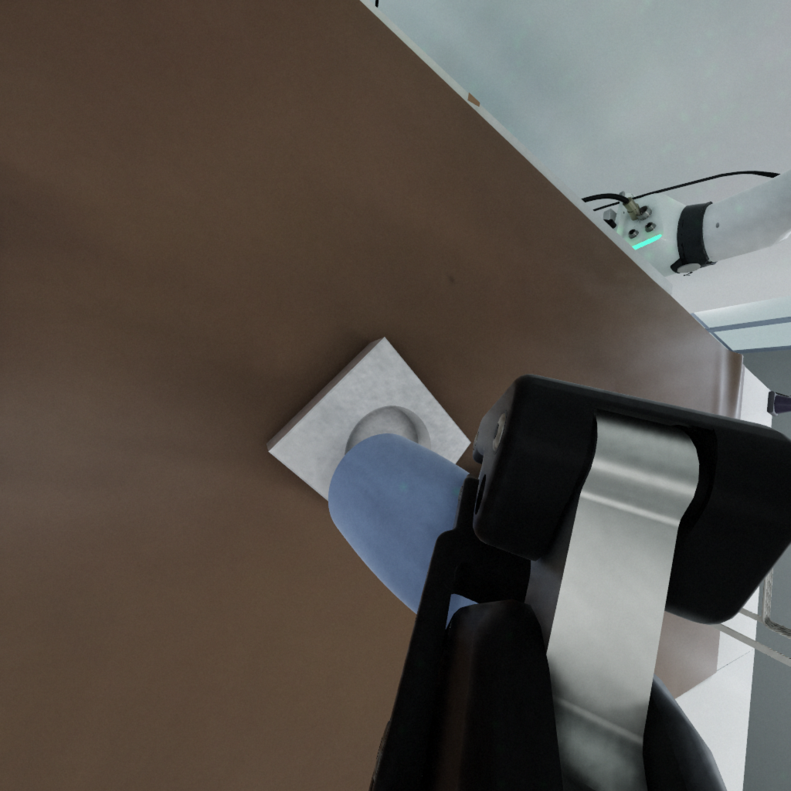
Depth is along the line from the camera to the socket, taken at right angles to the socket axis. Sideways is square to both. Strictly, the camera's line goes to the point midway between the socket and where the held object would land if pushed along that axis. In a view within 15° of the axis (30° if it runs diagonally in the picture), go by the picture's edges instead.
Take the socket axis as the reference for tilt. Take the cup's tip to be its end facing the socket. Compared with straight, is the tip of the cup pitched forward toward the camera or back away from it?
The tip is pitched forward toward the camera.
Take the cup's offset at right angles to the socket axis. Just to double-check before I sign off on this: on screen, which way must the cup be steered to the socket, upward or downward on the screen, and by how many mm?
Upward, 25 mm
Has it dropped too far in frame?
Yes
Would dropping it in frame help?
No
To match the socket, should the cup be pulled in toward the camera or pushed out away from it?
Pushed out
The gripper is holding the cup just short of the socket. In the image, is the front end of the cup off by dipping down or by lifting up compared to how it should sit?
up
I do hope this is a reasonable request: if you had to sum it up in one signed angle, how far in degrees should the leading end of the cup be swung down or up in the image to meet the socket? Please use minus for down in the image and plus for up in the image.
-2°
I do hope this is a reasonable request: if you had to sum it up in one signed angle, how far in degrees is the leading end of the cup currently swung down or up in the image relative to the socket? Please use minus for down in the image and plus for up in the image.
+2°
